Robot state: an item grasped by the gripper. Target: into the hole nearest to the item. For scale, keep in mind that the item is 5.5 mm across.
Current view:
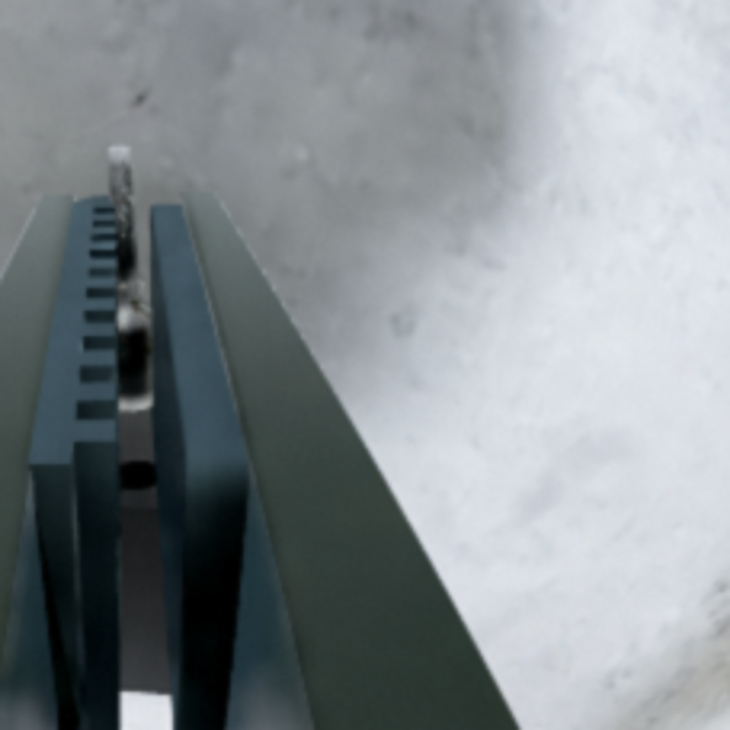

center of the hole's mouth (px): [136, 475]
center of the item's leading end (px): [131, 405]
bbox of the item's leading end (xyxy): [104, 393, 158, 418]
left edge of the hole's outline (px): [107, 476]
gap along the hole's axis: 9.5 mm
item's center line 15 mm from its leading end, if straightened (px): [124, 265]
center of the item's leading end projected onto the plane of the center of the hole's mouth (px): [135, 483]
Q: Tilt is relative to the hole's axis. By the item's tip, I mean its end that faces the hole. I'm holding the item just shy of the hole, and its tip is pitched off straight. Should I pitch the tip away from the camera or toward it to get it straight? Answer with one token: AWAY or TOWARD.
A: TOWARD
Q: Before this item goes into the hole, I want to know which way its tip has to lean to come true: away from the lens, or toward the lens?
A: Toward the lens
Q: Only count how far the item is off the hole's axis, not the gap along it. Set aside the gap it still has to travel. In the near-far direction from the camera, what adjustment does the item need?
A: Move it farther from the camera.
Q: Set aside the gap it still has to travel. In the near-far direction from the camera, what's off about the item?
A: It's too near the camera.
